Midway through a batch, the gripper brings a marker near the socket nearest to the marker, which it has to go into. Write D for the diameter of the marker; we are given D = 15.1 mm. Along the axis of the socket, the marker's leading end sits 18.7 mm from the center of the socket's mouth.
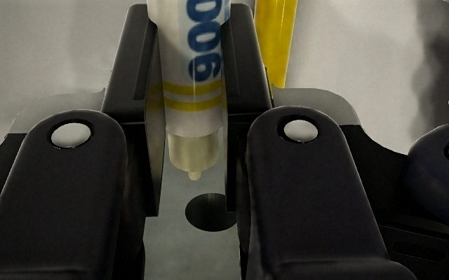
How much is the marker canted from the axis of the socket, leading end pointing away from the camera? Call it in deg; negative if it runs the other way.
5
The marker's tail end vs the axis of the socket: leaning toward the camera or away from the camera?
Toward
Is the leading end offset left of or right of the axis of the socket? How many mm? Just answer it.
4.9 mm left
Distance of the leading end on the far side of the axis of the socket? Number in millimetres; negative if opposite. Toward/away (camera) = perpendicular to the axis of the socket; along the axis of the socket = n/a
-8.2
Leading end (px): (194,178)
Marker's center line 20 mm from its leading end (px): (192,113)
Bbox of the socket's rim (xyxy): [185, 193, 240, 231]
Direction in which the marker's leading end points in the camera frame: [-0.02, 0.77, 0.64]
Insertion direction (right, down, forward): [-0.04, 0.82, 0.57]
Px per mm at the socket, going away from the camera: 2.4
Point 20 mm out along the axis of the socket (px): (214,154)
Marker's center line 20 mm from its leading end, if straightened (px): (194,108)
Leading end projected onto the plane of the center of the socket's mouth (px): (194,232)
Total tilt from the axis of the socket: 6 deg
